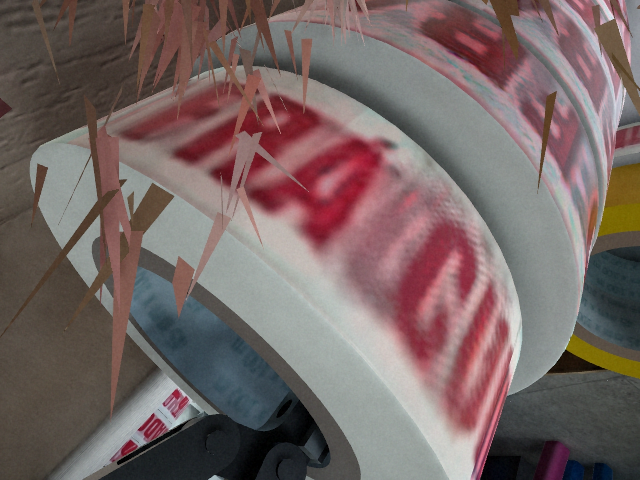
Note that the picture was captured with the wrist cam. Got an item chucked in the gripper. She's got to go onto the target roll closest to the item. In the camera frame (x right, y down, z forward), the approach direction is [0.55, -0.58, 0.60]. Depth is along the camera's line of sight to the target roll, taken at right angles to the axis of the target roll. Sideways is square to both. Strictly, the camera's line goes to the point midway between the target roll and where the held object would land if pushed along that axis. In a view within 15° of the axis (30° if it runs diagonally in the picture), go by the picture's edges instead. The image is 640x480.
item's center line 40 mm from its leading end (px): (221, 363)
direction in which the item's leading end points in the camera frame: [0.56, -0.59, 0.58]
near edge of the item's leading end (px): (419, 142)
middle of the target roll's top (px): (325, 258)
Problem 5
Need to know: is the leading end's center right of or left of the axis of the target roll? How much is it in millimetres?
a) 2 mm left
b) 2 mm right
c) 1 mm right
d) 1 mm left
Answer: a
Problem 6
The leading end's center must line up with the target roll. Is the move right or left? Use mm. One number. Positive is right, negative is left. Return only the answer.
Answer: 2
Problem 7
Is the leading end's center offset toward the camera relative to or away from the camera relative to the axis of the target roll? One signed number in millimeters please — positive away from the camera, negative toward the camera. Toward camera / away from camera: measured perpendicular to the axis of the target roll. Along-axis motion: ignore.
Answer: 6
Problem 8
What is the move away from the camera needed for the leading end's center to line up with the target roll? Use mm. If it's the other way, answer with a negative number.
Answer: -6
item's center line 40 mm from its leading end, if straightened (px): (222, 363)
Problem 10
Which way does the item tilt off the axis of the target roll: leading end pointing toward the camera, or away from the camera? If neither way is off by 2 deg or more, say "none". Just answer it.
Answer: none
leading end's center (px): (303, 274)
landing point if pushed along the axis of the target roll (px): (314, 262)
